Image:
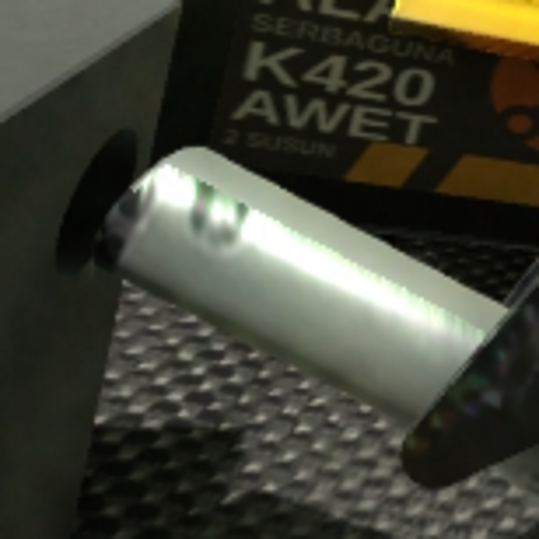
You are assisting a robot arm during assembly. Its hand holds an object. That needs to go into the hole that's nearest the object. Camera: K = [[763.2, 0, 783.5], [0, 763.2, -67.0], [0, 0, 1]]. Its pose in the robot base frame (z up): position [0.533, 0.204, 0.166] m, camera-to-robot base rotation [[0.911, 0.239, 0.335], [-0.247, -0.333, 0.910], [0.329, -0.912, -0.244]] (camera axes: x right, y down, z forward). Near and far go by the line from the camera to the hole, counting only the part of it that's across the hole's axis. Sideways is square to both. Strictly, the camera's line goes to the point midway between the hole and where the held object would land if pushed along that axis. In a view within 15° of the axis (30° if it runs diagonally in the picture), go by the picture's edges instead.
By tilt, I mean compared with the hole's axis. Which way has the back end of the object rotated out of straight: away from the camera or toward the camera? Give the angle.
Toward the camera, 7°
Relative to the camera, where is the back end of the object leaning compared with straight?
Toward the camera
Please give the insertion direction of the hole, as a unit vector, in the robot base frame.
[-1.00, 0.00, 0.00]
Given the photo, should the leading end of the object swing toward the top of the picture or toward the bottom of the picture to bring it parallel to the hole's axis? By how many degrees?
21 deg down
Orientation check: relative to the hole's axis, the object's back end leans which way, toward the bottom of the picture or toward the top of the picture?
down
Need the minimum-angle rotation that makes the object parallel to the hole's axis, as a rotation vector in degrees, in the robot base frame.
[0, -12, 18]
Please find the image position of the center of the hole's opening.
(99, 200)
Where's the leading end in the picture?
(148, 201)
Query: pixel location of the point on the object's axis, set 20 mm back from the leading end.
(282, 271)
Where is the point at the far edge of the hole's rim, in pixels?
(123, 202)
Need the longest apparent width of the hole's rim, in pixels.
166
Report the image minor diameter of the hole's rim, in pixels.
50
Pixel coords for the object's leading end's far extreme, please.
(172, 206)
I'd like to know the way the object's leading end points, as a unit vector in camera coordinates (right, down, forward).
[-0.86, -0.51, -0.08]
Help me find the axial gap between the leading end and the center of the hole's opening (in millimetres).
5
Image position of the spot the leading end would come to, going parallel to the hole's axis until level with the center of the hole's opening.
(100, 196)
